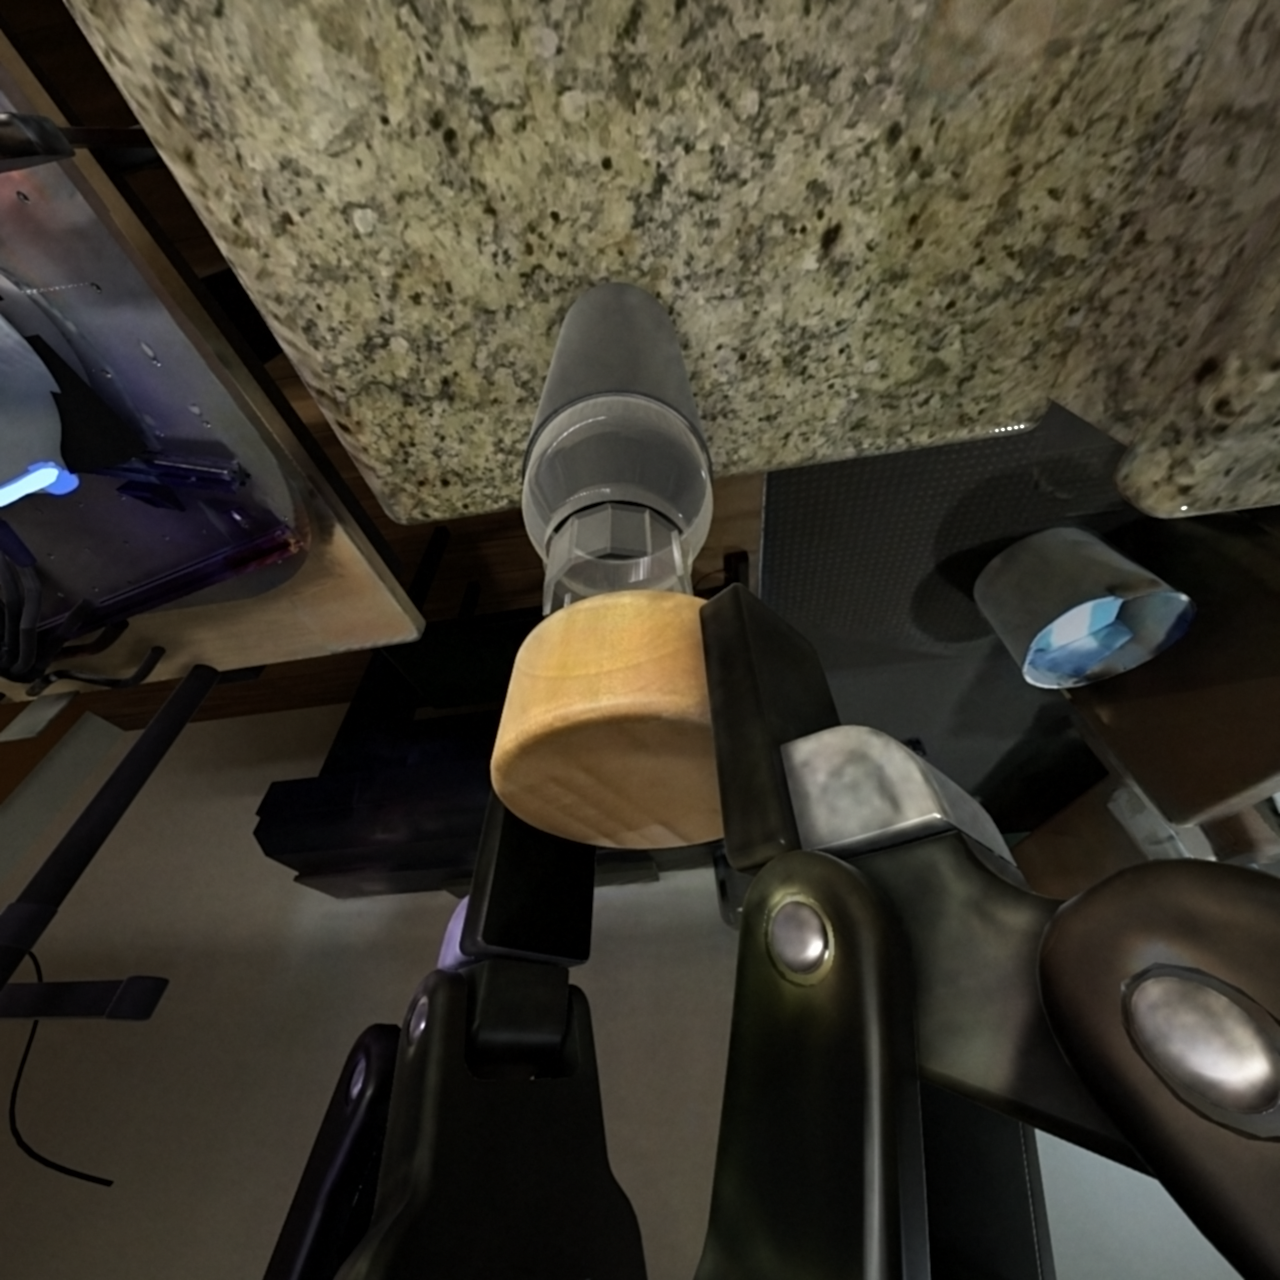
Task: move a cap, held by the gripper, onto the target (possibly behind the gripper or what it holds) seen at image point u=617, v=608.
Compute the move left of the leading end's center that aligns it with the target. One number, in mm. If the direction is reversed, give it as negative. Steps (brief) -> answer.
Leading end at [642, 684], target at [617, 608]
Gap along the axis ≈ 41.1 mm
Pushed straight on, it lands at [637, 555]
Its miss has a component of 20.6 px right
Scale that way ≈ 3.69 px/mm
Offset = 20.6 / 3.69 = 5.6 mm
=> 5.6

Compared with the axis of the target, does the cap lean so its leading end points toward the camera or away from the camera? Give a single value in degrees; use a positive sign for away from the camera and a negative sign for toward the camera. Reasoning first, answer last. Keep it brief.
If it were straight, the cap would be seen about 53° from end-on
It's seen about 52° from end-on
Its back end leans 53 - 52 = 1° toward the camera, so its leading end points away from the camera
=> 1

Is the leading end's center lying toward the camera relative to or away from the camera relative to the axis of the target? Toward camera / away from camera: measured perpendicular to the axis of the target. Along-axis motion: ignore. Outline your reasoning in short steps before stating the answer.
Leading end at [642, 684], target at [617, 608]
Gap along the axis ≈ 41.1 mm
Pushed straight on, it lands at [637, 555]
Its miss has a component of 52.5 px toward the camera
Scale that way ≈ 2.82 px/mm
Offset = 52.5 / 2.82 = 18.6 mm
=> Toward
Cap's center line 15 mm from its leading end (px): [643, 751]
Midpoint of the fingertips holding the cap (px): [636, 692]
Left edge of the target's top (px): [541, 609]
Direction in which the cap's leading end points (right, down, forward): [0.00, -0.72, 0.69]
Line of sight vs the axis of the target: 44°
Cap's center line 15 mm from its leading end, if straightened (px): [645, 752]
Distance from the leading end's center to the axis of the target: 19.4 mm
